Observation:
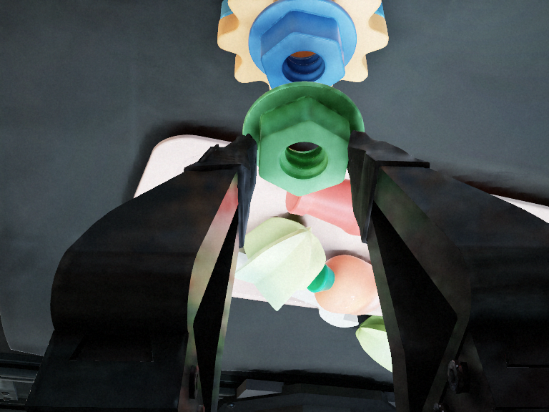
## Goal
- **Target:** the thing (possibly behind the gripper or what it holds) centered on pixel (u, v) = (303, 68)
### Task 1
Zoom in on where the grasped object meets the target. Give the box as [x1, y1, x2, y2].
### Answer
[190, 0, 400, 210]
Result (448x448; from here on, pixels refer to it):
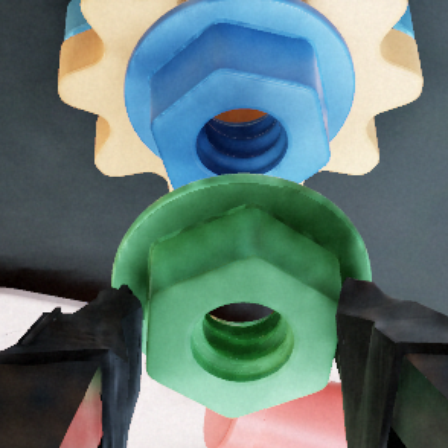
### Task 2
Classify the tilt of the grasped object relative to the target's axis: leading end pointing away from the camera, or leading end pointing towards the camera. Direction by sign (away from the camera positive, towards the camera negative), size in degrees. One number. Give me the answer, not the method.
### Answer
11
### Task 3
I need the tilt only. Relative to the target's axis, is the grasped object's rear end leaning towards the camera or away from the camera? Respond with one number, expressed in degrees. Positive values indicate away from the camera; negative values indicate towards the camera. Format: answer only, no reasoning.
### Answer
-11
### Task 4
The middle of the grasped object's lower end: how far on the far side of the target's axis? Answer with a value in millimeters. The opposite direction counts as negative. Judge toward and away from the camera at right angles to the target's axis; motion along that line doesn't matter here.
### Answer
3
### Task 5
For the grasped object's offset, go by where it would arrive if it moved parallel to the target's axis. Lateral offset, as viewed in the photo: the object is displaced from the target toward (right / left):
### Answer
Left
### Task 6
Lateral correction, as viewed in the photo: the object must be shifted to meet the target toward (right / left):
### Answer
Right
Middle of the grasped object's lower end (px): [240, 283]
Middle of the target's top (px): [241, 145]
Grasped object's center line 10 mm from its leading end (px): [241, 331]
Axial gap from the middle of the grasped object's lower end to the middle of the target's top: 24 mm
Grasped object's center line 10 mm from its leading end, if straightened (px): [242, 341]
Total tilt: 11°
